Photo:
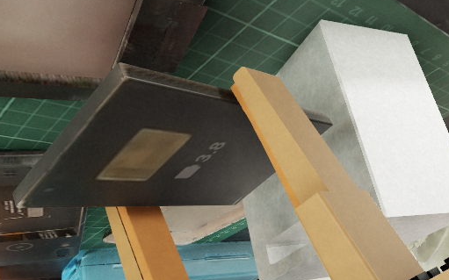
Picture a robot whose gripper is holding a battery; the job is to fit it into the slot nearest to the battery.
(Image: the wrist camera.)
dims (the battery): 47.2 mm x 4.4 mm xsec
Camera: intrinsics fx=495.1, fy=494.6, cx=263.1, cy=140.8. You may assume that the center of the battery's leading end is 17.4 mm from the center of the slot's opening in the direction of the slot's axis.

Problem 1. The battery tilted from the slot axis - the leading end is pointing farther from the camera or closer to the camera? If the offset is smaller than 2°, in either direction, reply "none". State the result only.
farther
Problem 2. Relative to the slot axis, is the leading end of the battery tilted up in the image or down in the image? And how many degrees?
1° down
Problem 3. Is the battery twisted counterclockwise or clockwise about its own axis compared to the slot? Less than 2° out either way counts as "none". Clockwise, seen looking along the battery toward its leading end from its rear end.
counterclockwise
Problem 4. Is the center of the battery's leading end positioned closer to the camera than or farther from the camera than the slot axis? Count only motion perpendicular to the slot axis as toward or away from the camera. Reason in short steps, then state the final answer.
Leading end at (279, 162), slot at (299, 234)
Gap along the axis ≈ 17.4 mm
Pushed straight in, it lands at (322, 162)
Its miss has a component of 26.2 px closer to the camera
Scale that way ≈ 1.61 px/mm
Offset = 26.2 / 1.61 = 16.3 mm
Final answer: closer
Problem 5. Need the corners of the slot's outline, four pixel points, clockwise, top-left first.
(265, 244), (335, 195), (343, 221), (270, 266)
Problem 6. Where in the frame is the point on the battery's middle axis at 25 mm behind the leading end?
(227, 158)
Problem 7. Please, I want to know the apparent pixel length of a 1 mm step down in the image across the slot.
2.8
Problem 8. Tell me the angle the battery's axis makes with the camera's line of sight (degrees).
37
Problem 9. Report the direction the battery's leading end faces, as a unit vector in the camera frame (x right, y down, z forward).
[0.62, 0.09, 0.78]
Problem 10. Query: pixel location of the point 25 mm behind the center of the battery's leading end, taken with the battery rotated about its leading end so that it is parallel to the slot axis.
(208, 162)
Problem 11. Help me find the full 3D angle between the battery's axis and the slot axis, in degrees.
22
